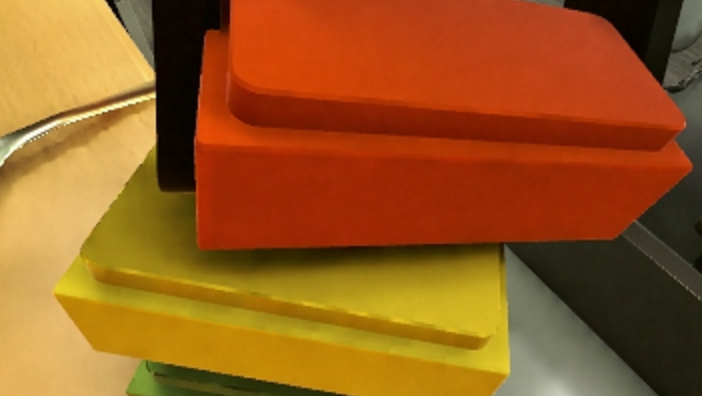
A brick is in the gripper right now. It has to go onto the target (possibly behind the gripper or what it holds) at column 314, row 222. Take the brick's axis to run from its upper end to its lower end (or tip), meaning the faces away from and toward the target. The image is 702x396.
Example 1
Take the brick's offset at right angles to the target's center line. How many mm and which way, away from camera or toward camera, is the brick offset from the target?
11 mm away from the camera.
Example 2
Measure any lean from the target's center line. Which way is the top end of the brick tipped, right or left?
It's tipped right.
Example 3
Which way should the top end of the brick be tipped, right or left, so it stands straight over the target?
It should be tipped left.
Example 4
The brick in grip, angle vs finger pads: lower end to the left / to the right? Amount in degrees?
Left, 1°
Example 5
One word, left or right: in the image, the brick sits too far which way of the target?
right
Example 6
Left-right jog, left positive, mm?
15 mm
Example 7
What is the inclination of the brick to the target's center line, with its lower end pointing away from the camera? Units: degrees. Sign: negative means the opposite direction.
1
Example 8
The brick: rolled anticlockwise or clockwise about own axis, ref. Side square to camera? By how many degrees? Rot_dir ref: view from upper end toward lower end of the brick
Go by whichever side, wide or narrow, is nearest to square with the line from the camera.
Anticlockwise, 32°
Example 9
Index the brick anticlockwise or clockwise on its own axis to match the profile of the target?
Clockwise
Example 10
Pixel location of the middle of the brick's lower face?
(417, 160)
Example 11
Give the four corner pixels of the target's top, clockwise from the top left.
(163, 128), (499, 194), (504, 341), (65, 261)
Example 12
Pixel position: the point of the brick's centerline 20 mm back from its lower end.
(463, 64)
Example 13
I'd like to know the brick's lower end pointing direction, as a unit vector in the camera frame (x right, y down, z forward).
[-0.30, 0.64, 0.71]
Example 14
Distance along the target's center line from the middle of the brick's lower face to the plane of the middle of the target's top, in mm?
6 mm
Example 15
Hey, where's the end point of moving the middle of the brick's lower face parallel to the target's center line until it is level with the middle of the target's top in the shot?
(411, 183)
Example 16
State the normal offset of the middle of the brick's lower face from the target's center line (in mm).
18 mm
